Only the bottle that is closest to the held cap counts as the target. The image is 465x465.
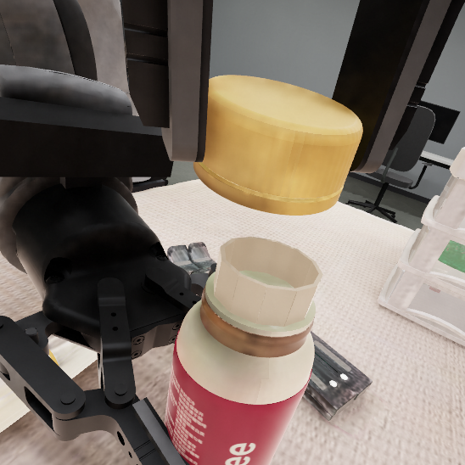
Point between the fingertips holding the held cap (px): [275, 131]
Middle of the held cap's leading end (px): [268, 175]
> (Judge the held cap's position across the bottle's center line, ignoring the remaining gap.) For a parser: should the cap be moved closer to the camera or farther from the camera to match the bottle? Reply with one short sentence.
It should be moved farther from the camera.
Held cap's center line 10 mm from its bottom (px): [276, 136]
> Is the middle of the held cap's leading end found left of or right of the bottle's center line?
Left
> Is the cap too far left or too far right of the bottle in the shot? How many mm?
Left, 7.9 mm
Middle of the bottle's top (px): [272, 260]
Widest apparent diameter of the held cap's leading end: 149 px
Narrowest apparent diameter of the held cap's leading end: 63 px
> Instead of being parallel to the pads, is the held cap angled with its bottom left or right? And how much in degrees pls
0°
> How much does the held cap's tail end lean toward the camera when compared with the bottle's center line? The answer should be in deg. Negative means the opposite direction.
11
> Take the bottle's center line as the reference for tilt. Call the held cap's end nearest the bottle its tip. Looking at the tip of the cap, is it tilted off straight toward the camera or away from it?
Away
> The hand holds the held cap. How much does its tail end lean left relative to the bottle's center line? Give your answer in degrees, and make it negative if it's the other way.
1
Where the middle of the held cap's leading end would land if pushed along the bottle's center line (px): [247, 256]
